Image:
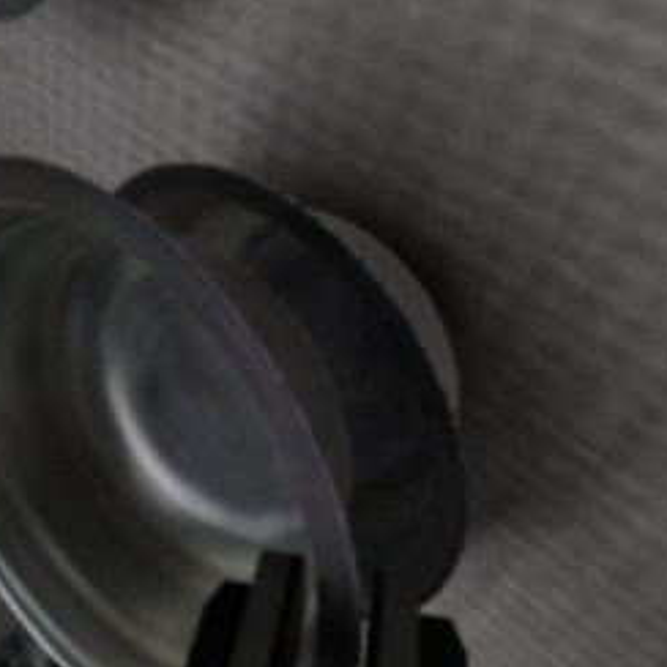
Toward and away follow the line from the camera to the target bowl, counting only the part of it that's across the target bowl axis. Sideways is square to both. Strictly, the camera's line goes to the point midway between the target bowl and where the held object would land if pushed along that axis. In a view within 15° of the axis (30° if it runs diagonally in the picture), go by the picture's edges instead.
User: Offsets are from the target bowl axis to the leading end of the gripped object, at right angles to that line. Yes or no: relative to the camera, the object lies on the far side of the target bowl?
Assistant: No

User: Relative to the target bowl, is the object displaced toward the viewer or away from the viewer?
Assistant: Toward the viewer

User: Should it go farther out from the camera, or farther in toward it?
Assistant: Farther out from the camera, 10 mm.

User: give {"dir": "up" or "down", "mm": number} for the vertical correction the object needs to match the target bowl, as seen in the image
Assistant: {"dir": "down", "mm": 5}

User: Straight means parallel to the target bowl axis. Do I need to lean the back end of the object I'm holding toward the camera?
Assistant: No.

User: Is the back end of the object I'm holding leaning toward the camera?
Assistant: Yes.
